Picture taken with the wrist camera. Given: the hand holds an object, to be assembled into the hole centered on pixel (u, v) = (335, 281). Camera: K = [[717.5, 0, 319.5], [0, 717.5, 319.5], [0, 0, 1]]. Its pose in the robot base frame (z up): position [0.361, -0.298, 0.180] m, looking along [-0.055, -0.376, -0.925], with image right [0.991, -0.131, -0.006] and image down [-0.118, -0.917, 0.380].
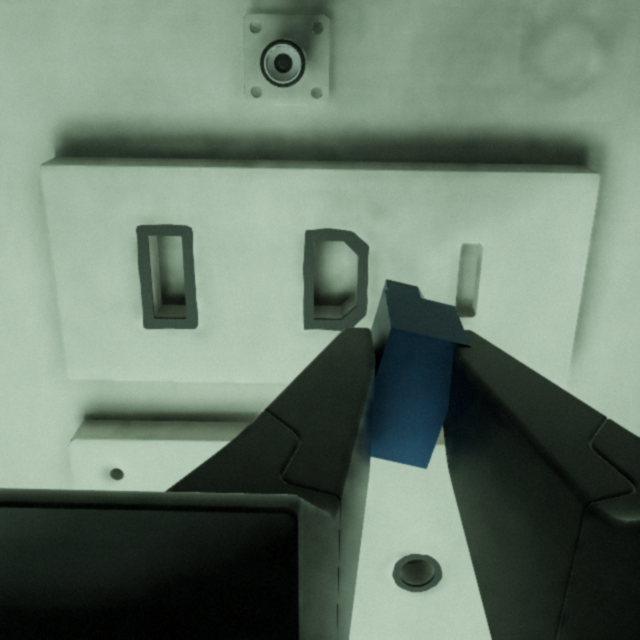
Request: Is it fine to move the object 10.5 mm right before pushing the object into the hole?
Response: Not yet. That move goes the wrong way. Move the object 10.5 mm left. Then push it straight in.
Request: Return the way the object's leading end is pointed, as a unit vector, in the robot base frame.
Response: [0.02, 0.01, -1.00]
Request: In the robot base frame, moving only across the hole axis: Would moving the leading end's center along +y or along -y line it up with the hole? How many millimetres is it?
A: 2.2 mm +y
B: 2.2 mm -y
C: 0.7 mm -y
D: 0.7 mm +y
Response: C
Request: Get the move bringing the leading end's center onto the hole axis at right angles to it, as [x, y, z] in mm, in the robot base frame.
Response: [-10.5, -0.7, 0.0]
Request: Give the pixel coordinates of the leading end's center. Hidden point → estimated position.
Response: (396, 330)
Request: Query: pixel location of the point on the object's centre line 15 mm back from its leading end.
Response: (403, 368)
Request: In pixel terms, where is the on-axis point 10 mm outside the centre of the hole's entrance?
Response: (336, 297)
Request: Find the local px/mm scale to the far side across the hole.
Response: 4.3
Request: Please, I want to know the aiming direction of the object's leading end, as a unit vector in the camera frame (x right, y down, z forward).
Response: [0.03, -0.39, 0.92]
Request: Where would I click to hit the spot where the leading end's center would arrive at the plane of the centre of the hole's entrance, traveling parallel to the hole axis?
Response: (383, 272)
